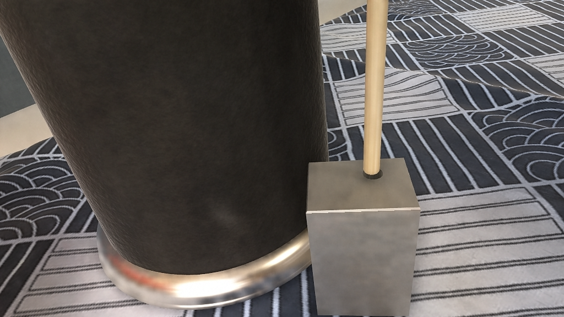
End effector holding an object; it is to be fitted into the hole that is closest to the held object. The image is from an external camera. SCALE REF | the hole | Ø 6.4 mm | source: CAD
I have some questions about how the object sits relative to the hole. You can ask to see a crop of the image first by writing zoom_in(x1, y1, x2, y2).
zoom_in(300, 70, 440, 210)
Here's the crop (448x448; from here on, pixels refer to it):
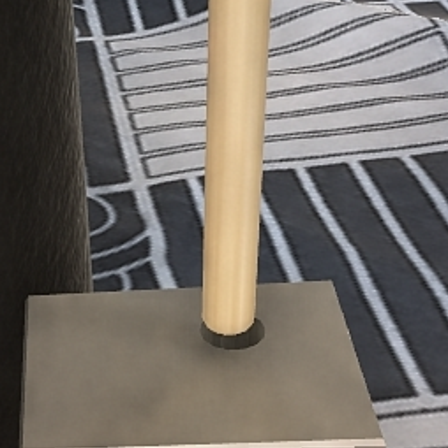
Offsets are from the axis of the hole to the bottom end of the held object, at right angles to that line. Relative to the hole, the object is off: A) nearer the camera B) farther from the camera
A
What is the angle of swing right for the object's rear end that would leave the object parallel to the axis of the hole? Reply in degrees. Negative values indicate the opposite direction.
-1
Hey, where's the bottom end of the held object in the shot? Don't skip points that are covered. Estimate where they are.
[228, 322]
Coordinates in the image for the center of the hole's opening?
[232, 330]
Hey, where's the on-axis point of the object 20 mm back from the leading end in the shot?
[234, 142]
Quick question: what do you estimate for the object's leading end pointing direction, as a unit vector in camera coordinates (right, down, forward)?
[0.11, 0.81, 0.58]
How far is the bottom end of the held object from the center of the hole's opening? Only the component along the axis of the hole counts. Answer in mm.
2.4 mm
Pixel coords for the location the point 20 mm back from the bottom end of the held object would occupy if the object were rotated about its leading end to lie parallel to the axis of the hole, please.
[230, 139]
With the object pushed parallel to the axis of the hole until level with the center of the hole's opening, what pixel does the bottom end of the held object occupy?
[227, 342]
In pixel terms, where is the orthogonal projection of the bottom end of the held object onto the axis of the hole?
[232, 310]
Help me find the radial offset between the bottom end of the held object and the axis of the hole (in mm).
2.0 mm
